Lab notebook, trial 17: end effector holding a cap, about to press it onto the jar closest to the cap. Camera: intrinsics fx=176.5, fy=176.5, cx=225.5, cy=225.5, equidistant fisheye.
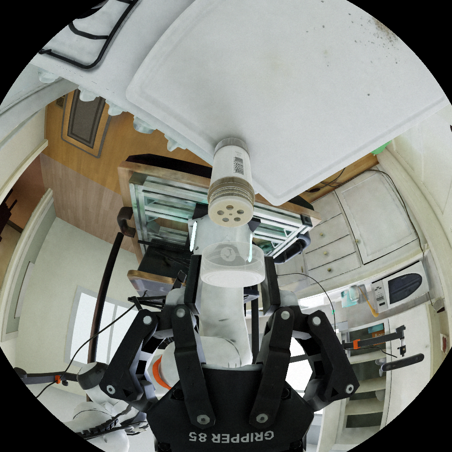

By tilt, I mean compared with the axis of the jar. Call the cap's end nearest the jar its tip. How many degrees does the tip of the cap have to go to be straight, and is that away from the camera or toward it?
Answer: 3°, away from the camera
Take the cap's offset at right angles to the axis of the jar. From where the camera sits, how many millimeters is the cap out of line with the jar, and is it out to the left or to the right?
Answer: 1.8 mm, to the right
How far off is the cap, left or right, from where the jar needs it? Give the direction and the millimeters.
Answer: 1.8 mm right
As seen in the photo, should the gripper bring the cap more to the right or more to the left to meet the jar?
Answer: It should bring it more to the left.
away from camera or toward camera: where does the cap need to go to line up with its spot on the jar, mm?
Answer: away from camera, 4.7 mm
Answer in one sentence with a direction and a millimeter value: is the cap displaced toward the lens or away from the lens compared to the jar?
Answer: It is displaced 4.7 mm toward the lens.
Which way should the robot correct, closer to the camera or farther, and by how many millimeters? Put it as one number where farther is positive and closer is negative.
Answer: +4.7 mm
